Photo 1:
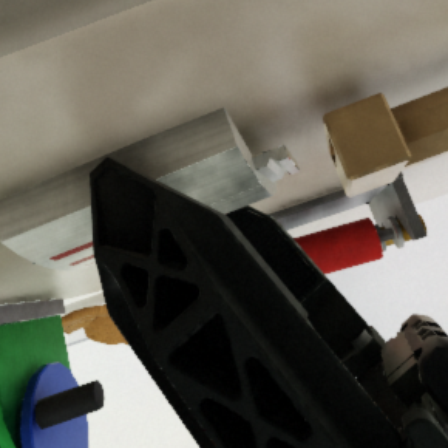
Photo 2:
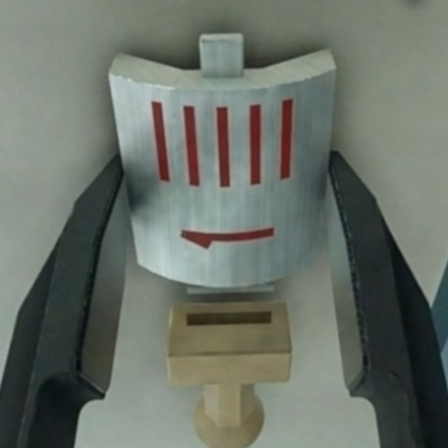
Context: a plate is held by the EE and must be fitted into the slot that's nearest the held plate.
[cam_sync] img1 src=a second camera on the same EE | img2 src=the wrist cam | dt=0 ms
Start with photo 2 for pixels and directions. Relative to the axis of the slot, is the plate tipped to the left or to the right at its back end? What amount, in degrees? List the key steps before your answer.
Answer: Leading end at [230, 287]
50 mm back along its center line: [225, 143]
If it were straight, that would be at [231, 140]
The difference has a component of 6.0 px to the left
At about 4.27 px/mm, that's 6.0 / 4.27 = 1.4 mm
Its back end leans asin(1.4 / 50) = 2° that way, so its leading end points to the right
=> Left, 2°
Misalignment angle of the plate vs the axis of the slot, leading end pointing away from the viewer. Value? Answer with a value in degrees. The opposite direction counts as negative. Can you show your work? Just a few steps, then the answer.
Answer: If it were straight, the plate would be seen about 40° from end-on
It's seen about 39° from end-on
Its back end leans 40 - 39 = 1° toward the viewer, so its leading end points away from the viewer
=> 1
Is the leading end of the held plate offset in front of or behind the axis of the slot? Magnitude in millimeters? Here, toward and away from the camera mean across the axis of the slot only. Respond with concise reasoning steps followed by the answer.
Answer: Photo 2: leading end at [230, 287], slot at [229, 318]
Photo 1: leading end at [292, 159], slot at [332, 152]
Let g be the gap along the axis, d the offset away from photo 2's camera, and s the offset to the right in photo 2
s ≈ 0.4 mm
In photo 2 it looks 7.7 mm out along the axis: 0.61 g + 0.79 d = 7.7
In photo 1 it looks 10.2 mm out along the axis: 1.0 g + 0.01 d - 0.05 s = 10.2
Solving: g = 10.2 mm, d = 1.9 mm
=> Behind, 1.9 mm
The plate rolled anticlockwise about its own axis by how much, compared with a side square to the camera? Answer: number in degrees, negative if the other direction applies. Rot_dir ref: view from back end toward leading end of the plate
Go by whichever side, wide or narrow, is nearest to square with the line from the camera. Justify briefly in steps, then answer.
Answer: Across its leading end, its midline runs from [187, 289] to [273, 286]
Square to the camera, that would run from [187, 290] to [273, 285]
So it's rolled about 2° clockwise
=> -2
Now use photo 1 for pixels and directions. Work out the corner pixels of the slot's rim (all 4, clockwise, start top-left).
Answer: [328, 134], [334, 149], [336, 167], [331, 155]
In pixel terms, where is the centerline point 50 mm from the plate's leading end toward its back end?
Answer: [125, 225]
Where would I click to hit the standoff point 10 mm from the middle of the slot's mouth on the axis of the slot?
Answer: [296, 165]
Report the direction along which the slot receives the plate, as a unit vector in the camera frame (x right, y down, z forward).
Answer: [0.93, -0.34, -0.11]
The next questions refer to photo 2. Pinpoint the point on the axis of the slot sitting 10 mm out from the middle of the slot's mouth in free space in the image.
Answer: [229, 294]
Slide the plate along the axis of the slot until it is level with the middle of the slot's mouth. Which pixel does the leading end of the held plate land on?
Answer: [230, 312]
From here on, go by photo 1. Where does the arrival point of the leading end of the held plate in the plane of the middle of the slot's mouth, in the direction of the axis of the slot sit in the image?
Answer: [329, 145]
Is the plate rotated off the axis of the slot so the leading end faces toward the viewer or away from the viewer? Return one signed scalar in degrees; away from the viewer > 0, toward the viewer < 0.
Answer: -1
